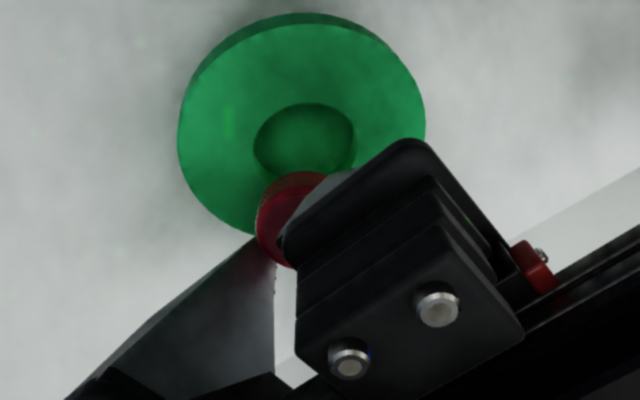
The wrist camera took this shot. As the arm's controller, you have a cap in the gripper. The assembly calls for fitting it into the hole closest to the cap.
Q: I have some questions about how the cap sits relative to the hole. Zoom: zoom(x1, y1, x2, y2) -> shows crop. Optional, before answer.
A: zoom(150, 0, 460, 310)
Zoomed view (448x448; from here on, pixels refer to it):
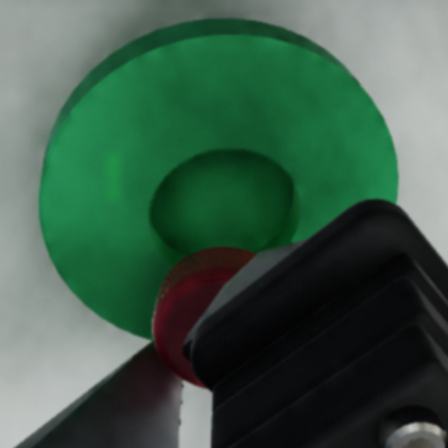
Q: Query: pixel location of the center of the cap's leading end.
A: (224, 308)
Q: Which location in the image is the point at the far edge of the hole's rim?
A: (238, 277)
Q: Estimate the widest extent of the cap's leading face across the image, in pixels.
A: 136 px
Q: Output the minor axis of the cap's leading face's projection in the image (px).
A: 118 px
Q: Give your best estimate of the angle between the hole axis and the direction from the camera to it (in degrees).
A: 33.3°
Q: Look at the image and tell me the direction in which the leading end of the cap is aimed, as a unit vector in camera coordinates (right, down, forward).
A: [0.00, -0.46, 0.89]
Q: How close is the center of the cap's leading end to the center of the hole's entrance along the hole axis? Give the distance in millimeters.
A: 7.6 mm
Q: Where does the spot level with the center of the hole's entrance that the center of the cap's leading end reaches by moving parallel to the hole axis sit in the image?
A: (220, 288)
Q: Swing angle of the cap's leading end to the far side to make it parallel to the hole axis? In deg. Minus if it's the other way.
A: -12.6
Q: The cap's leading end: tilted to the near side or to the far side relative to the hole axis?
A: Far side
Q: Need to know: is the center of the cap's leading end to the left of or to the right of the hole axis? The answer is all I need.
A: Left
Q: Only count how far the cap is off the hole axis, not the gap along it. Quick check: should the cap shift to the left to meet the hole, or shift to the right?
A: It should shift to the right.
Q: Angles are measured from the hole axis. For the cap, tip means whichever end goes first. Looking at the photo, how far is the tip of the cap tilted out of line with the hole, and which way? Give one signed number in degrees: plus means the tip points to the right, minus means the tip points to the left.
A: 7.1°
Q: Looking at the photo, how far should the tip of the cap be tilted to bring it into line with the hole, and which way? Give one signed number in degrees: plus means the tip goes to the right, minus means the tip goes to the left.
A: -7.1°
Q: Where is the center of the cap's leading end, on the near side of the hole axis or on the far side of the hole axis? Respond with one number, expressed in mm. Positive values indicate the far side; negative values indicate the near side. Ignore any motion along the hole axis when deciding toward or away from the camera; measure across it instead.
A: 18.7
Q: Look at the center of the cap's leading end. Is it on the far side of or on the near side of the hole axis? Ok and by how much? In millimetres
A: Far side, 18.7 mm
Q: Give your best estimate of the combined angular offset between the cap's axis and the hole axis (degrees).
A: 14.4°
